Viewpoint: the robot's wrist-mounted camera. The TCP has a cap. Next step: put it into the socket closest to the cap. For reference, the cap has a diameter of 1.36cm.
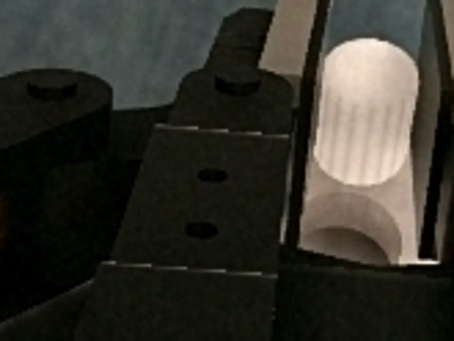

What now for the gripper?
Tilt the cap's back end 7 degrees toward the camera, pivoting on its leading end. Shift the cap 3.8 mm toward the camera. Then slide it straight in.
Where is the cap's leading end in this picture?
[358, 154]
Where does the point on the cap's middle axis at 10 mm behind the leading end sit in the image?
[365, 108]
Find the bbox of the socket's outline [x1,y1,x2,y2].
[285, 191, 401, 294]
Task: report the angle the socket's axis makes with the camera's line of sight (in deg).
30
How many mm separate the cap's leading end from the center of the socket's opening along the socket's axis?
19.0 mm
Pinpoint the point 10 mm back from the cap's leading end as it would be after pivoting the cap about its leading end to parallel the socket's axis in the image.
[366, 115]
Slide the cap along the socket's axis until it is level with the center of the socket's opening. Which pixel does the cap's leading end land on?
[346, 220]
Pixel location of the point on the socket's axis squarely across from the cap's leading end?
[356, 176]
